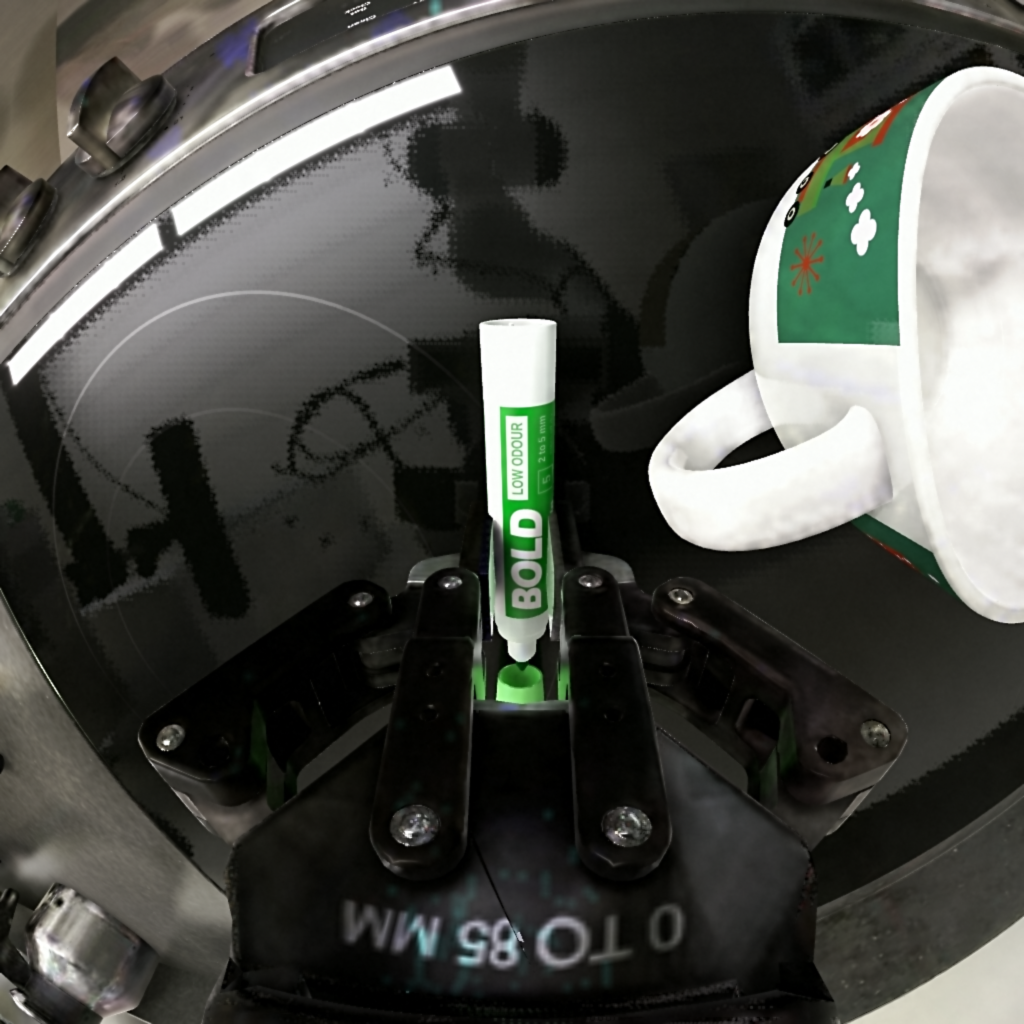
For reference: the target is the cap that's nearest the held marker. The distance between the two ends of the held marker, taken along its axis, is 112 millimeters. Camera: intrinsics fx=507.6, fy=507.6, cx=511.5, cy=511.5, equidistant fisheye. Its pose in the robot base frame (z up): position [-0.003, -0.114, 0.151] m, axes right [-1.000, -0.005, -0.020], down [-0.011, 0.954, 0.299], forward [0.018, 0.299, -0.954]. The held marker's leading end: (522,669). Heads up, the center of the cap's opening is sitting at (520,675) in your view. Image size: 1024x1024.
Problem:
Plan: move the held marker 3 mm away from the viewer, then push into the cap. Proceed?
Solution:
Not yet. That move goes the wrong way. Swing the held marker's rear end 10 degrees away from the viewer, pivoting on its leading end. Shift the held marker 3 mm toward the viewer. Then guide it straight in.
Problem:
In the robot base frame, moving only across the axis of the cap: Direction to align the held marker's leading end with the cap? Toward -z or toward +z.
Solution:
+z
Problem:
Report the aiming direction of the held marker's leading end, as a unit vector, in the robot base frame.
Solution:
[-0.02, 0.98, -0.17]
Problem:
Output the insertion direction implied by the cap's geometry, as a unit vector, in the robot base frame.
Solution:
[-0.01, 1.00, 0.00]
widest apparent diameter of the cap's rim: 41 px
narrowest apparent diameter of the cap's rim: 23 px
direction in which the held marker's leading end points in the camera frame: [0.02, 0.89, 0.46]
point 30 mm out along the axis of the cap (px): (520,597)
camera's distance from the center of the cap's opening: 17.5 cm
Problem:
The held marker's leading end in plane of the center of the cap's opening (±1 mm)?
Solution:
yes
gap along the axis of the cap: 1 mm
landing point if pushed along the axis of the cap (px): (522,671)
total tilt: 10 degrees
